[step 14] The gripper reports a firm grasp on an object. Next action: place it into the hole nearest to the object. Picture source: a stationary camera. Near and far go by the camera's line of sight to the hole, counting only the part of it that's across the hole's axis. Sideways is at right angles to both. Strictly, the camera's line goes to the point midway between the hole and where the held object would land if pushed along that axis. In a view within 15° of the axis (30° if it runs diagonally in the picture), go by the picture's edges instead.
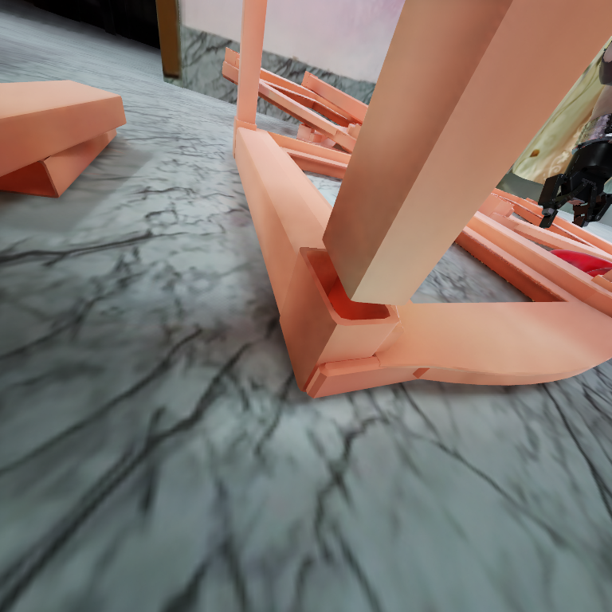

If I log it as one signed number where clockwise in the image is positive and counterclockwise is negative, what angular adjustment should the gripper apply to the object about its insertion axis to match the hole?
-7°

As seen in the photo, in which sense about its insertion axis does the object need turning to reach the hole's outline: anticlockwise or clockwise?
anticlockwise

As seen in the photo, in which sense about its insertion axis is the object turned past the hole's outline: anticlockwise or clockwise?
clockwise

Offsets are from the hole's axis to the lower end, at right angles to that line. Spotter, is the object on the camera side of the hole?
No

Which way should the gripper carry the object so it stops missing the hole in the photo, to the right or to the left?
It should carry it to the left.

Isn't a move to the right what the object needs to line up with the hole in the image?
No
